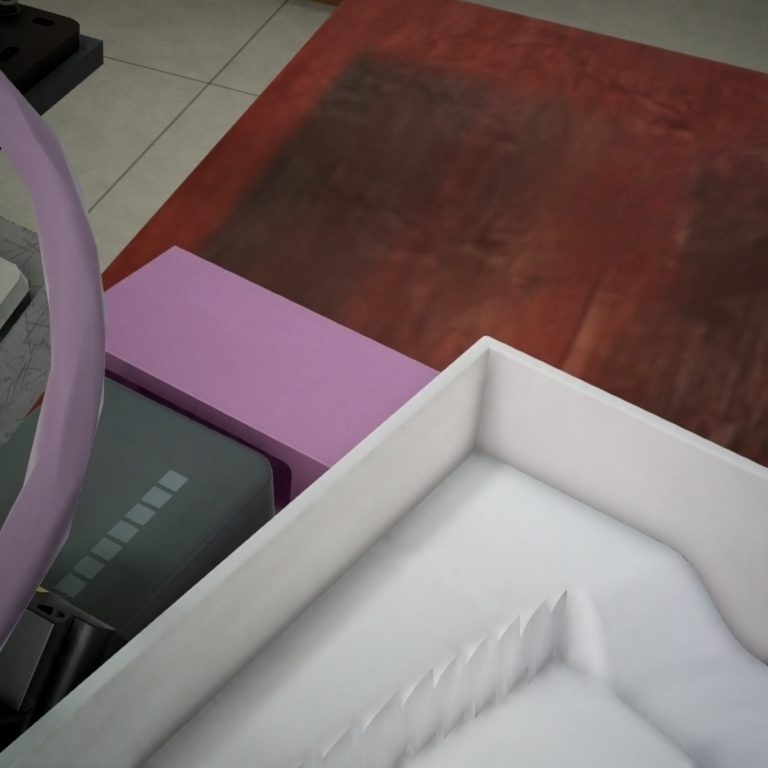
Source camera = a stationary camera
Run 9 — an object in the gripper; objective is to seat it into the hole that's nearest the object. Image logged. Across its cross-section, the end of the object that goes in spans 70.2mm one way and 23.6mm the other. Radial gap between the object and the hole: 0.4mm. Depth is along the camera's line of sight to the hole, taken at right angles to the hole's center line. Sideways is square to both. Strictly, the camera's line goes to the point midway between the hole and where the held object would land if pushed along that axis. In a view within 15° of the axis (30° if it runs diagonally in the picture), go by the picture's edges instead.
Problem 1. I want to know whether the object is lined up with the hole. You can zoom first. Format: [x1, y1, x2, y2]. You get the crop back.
[0, 300, 420, 720]
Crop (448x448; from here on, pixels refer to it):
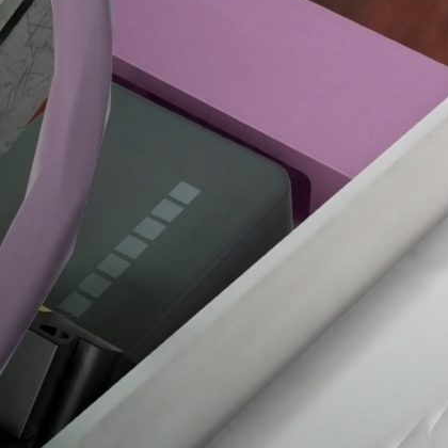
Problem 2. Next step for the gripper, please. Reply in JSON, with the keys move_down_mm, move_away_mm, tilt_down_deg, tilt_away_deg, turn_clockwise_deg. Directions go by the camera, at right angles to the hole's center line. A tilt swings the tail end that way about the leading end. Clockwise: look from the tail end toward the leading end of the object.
{"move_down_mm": 1.8, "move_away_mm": 2.6, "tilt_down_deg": -5, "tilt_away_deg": -5, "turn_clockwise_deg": 1}
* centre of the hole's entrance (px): (201, 154)
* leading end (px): (197, 148)
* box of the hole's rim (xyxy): [98, 64, 312, 246]
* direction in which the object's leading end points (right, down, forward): [0.55, -0.57, 0.61]
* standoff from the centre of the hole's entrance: 0.17 cm
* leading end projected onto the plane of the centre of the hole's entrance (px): (201, 145)
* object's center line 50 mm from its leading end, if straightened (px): (67, 251)
